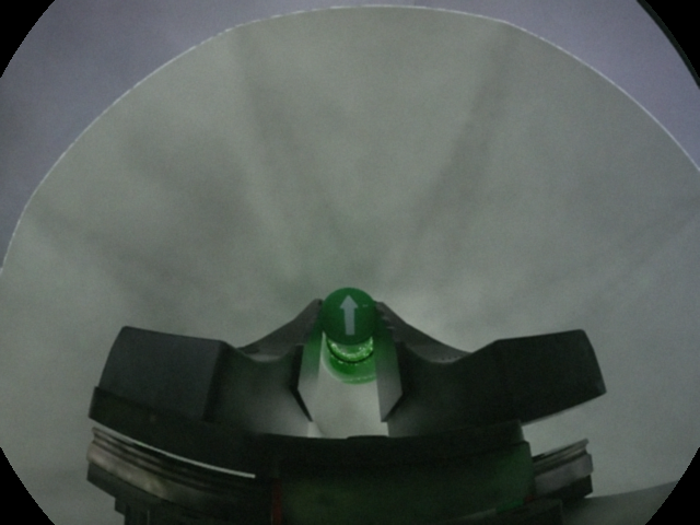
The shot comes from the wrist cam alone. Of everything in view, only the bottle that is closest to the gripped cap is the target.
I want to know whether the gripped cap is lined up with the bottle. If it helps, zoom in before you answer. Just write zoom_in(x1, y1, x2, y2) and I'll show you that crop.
zoom_in(300, 260, 440, 400)
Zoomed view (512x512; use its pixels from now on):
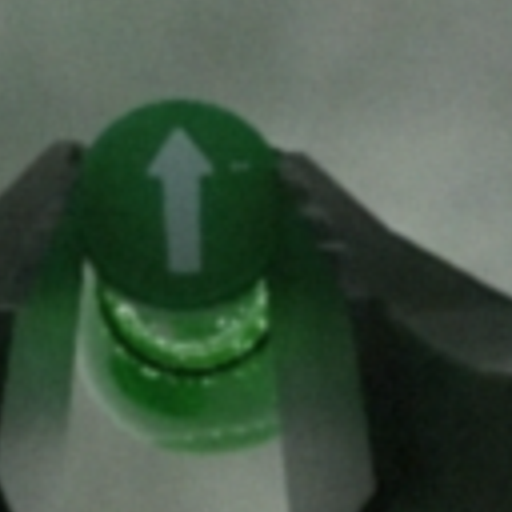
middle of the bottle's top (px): (187, 270)
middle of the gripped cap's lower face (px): (179, 218)
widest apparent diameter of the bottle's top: 169 px
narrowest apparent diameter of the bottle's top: 163 px
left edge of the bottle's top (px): (102, 270)
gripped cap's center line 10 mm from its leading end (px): (181, 204)
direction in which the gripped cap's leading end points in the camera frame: [-0.03, 0.38, 0.92]
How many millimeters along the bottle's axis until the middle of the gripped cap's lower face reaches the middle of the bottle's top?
Can't tell exactly when looking along the axis: about 0 to 14 mm. A side view would settle it.
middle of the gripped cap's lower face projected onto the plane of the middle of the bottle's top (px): (180, 221)
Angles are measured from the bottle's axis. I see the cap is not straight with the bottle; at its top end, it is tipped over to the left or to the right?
It is tipped to the right.
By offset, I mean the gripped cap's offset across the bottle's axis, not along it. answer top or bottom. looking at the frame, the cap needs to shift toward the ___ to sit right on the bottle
bottom
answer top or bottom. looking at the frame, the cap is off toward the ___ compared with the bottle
top
